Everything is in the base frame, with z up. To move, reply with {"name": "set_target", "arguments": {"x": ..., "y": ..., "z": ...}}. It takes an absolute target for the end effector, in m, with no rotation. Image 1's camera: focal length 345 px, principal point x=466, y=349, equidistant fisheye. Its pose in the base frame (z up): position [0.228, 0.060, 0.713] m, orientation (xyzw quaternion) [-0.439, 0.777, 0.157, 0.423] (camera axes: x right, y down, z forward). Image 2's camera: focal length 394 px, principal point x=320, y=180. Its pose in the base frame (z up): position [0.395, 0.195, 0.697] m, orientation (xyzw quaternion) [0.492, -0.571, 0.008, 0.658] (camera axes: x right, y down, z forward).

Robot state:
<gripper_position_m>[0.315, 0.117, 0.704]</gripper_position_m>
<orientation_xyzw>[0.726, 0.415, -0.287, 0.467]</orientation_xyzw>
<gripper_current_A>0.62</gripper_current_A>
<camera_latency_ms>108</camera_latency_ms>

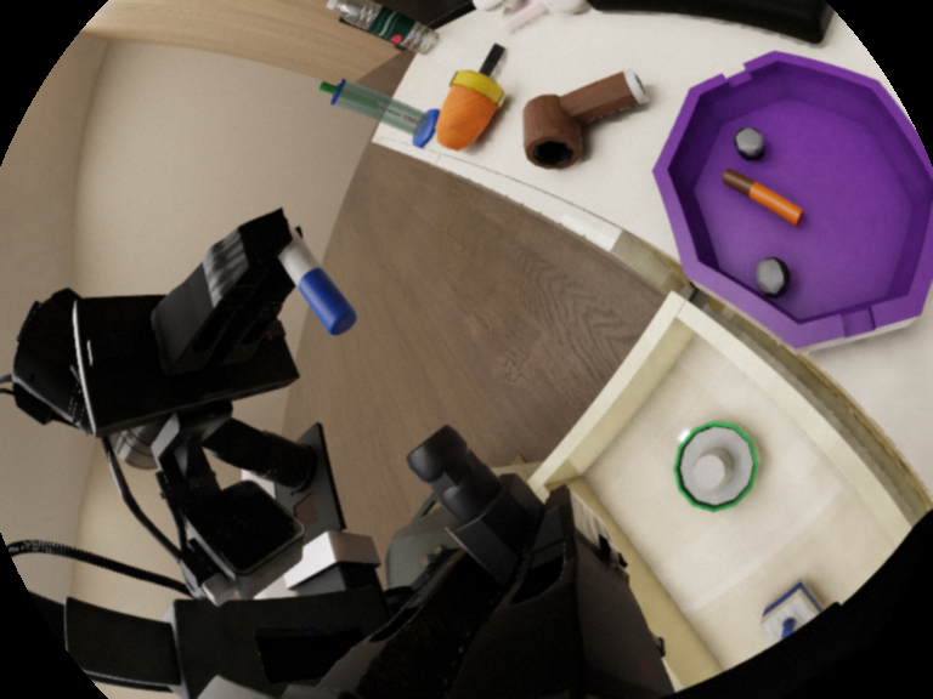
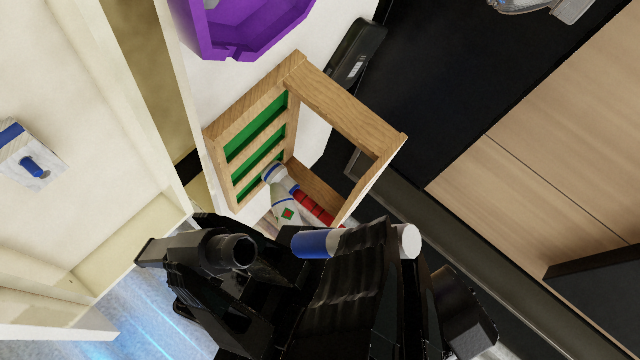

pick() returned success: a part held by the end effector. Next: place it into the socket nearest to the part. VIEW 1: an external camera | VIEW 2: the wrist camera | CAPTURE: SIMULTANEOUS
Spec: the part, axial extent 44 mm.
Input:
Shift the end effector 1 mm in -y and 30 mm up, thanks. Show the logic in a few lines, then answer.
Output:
Now at [0.315, 0.117, 0.704]
Move by [0.000, -0.001, 0.030]
x: 0.315 + 0.000 = 0.315
y: 0.117 - 0.001 = 0.116
z: 0.704 + 0.030 = 0.734
Final answer: {"name": "set_target", "arguments": {"x": 0.315, "y": 0.116, "z": 0.734}}
